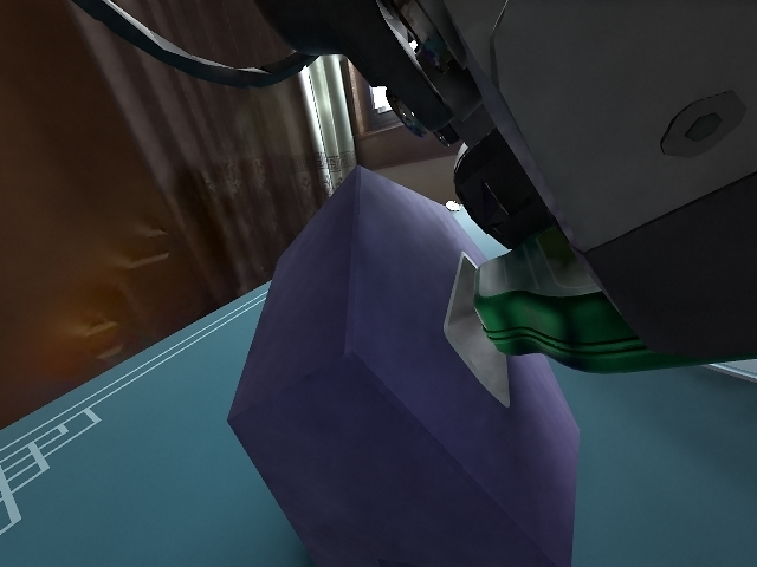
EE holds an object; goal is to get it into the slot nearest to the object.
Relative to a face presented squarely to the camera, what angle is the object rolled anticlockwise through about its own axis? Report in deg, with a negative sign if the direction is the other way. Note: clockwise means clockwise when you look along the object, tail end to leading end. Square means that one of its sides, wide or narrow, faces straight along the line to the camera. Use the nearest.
32

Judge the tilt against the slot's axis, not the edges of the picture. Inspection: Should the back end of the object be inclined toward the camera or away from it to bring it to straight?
The back end should be inclined 6° toward the camera.

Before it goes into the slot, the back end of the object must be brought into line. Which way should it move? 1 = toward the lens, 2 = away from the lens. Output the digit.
1

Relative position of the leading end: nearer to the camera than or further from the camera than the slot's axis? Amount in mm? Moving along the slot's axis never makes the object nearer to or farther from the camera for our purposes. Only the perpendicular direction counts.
0.9 mm nearer

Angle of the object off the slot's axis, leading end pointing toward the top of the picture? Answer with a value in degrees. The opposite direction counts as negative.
11

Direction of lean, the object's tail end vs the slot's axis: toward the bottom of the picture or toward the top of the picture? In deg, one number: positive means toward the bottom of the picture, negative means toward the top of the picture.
11
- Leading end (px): [481, 309]
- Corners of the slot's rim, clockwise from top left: [464, 253], [499, 297], [507, 403], [446, 333]
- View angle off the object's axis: 77°
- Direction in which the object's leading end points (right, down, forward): [-0.79, 0.32, 0.52]

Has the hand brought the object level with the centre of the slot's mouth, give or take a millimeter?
Yes
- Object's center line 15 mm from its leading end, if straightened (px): [535, 282]
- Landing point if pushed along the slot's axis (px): [479, 310]
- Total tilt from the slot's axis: 12°
